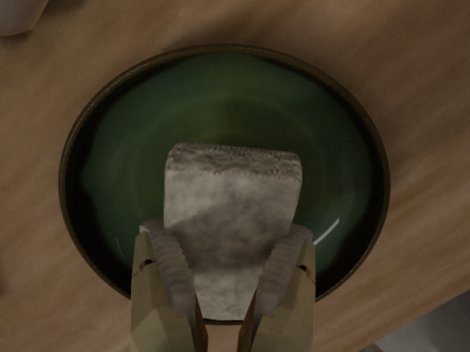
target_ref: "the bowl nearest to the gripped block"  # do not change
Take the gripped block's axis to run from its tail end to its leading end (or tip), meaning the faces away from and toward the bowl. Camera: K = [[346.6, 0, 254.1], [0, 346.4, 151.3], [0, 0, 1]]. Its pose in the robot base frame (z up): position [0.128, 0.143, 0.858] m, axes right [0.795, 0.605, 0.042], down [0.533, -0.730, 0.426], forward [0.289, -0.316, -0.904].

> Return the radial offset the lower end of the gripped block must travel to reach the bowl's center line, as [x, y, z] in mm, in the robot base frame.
[-2.2, 2.6, 0.0]
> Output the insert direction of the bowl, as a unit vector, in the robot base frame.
[0.00, 0.00, -1.00]
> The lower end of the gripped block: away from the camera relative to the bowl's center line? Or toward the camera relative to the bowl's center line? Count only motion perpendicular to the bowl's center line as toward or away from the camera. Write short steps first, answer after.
Leading end at [229, 222], bowl at [228, 212]
Gap along the axis ≈ 5.5 mm
Pushed straight in, it lands at [229, 216]
Its miss has a component of 4.5 px away from the camera
Scale that way ≈ 1.33 px/mm
Offset = 4.5 / 1.33 = 3.4 mm
Answer: Away
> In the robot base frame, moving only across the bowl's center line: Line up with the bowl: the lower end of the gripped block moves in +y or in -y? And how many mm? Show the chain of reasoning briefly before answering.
Move right ≈ -0.4 mm, along [0.83, 0.55, 0.00]
Move away from the camera ≈ -3.4 mm, along [0.55, -0.83, 0.00]
y: -0.4 × 0.55 + -3.4 × -0.83 = 2.6 mm
Answer: +y, 2.6 mm
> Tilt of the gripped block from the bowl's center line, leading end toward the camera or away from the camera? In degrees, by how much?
Toward, 4°
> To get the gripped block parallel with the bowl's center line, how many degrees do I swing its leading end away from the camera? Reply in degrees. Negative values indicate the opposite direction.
4
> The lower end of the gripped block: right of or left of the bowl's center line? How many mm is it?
Right, 0.4 mm
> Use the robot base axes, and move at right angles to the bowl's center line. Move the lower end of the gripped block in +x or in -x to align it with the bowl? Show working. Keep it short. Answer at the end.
Move right ≈ -0.4 mm, along [0.83, 0.55, 0.00]
Move away from the camera ≈ -3.4 mm, along [0.55, -0.83, 0.00]
x: -0.4 × 0.83 + -3.4 × 0.55 = -2.2 mm
Answer: -x
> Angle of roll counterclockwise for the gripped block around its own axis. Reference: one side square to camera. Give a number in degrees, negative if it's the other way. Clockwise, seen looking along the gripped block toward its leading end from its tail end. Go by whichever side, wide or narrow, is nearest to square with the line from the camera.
-2
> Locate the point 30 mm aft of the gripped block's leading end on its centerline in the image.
[226, 259]
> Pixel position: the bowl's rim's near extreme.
[235, 51]
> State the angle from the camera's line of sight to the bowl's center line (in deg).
35°
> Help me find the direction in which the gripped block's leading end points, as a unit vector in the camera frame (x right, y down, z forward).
[-0.02, -0.48, 0.87]
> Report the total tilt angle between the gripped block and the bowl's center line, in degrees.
4°
